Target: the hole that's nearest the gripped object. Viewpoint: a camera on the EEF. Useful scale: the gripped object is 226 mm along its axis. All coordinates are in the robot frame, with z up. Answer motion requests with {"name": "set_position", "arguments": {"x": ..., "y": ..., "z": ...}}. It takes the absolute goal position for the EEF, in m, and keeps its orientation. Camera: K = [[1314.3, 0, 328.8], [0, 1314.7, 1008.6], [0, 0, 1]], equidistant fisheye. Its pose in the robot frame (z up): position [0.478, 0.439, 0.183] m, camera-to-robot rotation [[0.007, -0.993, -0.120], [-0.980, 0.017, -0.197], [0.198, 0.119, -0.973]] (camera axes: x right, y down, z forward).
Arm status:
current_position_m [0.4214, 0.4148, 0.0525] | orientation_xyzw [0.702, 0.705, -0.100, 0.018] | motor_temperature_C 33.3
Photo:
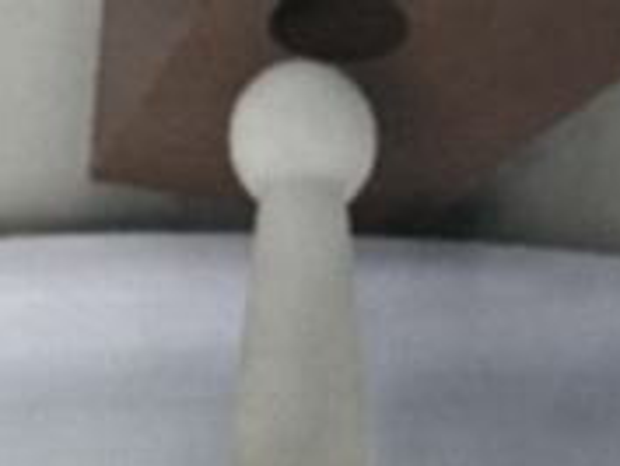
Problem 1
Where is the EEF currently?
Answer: [0.4214, 0.4148, 0.0525]

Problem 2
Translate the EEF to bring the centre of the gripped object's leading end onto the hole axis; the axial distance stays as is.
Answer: {"name": "set_position", "arguments": {"x": 0.4214, "y": 0.4103, "z": 0.0491}}
